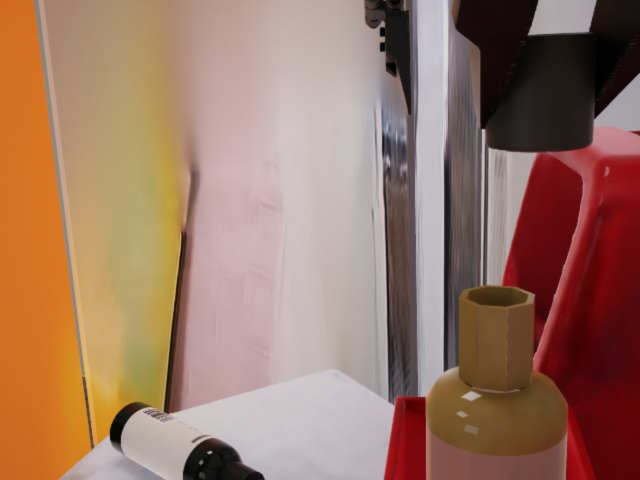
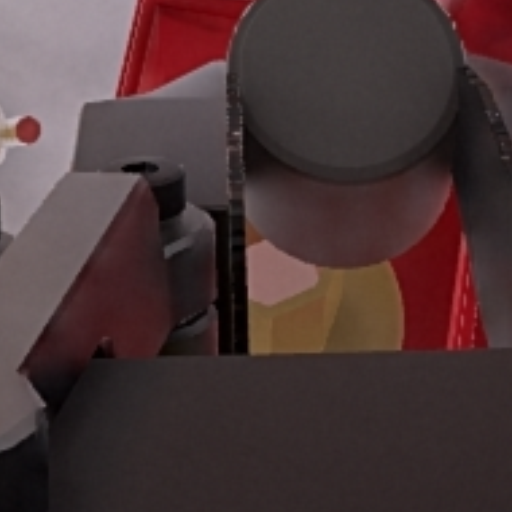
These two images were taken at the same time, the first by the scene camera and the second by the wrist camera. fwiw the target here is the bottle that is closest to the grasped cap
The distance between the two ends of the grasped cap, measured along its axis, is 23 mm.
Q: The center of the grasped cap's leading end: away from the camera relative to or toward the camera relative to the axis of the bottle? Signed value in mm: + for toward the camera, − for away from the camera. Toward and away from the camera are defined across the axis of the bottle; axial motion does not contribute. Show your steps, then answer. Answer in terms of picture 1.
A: Picture 1: bottom at x=538, y=146, bottle at x=496, y=296
Picture 2: bottom at x=341, y=163, bottle at x=266, y=242
Let g be the gap along the axis, d the offset away from picture 1's camera, and s the offset to the right in picture 1
s ≈ 8.3 mm
In picture 1 it looks 32.1 mm out along the axis: 0.95 g + 0.31 d - 0.01 s = 32.1
In picture 2 it looks 7.5 mm out along the axis: 0.34 g + 0.91 d - 0.24 s = 7.5
Solving: g = 34.7 mm, d = -2.5 mm
So: 2.5

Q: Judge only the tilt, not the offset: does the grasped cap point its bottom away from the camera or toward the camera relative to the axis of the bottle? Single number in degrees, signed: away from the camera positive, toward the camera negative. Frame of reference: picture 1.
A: 0

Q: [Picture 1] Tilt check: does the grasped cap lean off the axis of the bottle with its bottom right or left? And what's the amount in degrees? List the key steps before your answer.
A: Bottom at x=538, y=146
20 mm back along its center line: x=540, y=49
If it were straight, that would be at x=540, y=49
The difference has a component of 0.5 px left
At about 5.04 px/mm, that's 0.5 / 5.04 = 0.1 mm
Its top leans asin(0.1 / 20) = 0° that way
So: 0°
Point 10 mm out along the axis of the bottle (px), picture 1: x=497, y=254
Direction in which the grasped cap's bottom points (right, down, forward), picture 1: [0.05, 0.97, 0.24]
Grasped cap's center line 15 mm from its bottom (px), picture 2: x=344, y=101
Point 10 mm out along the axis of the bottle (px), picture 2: x=266, y=209
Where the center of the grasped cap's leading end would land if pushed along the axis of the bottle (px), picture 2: x=332, y=283
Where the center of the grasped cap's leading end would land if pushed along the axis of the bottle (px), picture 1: x=534, y=301
